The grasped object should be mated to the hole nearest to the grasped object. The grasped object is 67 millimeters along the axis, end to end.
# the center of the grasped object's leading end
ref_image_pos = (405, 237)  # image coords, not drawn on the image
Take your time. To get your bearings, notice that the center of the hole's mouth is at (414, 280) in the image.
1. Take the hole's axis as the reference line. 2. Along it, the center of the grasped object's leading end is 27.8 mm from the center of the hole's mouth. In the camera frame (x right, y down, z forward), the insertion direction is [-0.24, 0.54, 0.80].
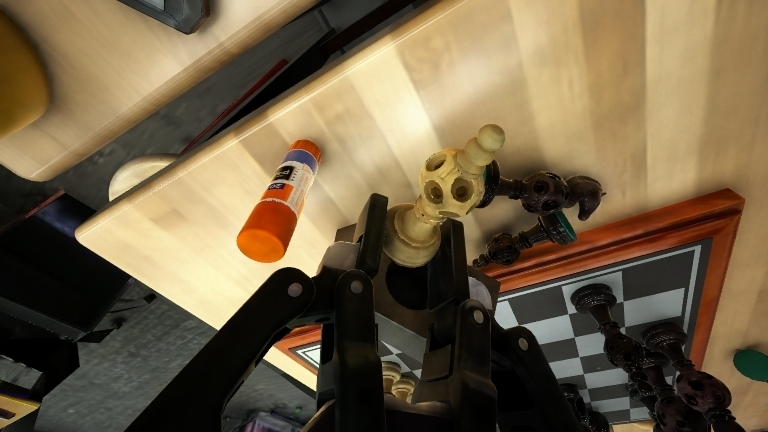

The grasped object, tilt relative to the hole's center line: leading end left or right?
Left
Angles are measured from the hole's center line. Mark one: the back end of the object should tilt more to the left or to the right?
left
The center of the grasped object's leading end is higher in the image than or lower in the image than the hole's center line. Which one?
Higher
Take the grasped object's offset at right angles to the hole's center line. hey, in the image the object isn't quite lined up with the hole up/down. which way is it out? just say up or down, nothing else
up
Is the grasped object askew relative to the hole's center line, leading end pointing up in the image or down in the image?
Up
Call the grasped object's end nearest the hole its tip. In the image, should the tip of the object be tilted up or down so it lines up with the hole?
down
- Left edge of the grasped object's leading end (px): (374, 232)
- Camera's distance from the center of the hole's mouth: 16.0 cm
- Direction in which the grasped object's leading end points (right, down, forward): [-0.30, 0.50, 0.81]
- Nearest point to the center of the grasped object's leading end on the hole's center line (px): (434, 256)
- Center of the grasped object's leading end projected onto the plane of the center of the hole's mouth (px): (389, 263)
